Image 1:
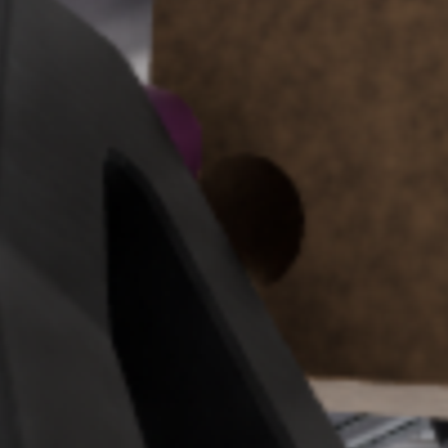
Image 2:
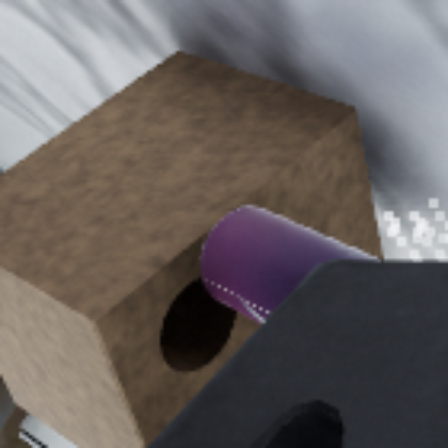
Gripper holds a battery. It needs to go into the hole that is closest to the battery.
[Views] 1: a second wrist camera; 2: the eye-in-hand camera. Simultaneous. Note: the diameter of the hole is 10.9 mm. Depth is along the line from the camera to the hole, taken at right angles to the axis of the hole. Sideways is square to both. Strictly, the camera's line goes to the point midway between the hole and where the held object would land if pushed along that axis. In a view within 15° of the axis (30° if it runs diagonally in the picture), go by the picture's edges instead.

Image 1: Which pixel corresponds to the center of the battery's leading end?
(155, 151)

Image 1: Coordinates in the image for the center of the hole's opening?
(242, 221)

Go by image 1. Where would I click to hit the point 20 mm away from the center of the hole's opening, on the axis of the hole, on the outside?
(142, 169)

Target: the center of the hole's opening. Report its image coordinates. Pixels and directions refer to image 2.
(199, 324)

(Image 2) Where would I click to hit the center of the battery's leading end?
(236, 252)

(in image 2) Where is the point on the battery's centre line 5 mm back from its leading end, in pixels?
(268, 268)

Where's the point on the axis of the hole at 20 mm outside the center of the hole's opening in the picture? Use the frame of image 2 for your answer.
(345, 400)

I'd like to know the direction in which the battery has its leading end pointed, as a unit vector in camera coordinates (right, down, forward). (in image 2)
[-0.63, -0.27, 0.73]

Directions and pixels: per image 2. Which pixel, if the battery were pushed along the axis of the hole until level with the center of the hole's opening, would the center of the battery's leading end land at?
(217, 244)

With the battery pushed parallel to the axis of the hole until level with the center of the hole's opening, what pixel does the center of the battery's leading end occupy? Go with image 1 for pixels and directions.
(168, 158)

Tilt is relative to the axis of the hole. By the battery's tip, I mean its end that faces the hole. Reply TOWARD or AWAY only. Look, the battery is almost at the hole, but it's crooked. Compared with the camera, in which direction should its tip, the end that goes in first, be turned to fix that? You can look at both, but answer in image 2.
TOWARD

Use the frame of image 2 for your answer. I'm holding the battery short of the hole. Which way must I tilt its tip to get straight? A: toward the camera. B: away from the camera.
A

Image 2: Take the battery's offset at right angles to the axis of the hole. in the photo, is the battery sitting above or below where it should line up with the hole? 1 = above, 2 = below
1

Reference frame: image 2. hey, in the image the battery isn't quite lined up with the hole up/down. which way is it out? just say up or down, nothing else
up

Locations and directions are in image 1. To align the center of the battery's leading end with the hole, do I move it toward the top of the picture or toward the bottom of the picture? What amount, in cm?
down, 0.2 cm

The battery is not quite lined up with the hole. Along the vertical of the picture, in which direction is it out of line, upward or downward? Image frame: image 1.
Upward
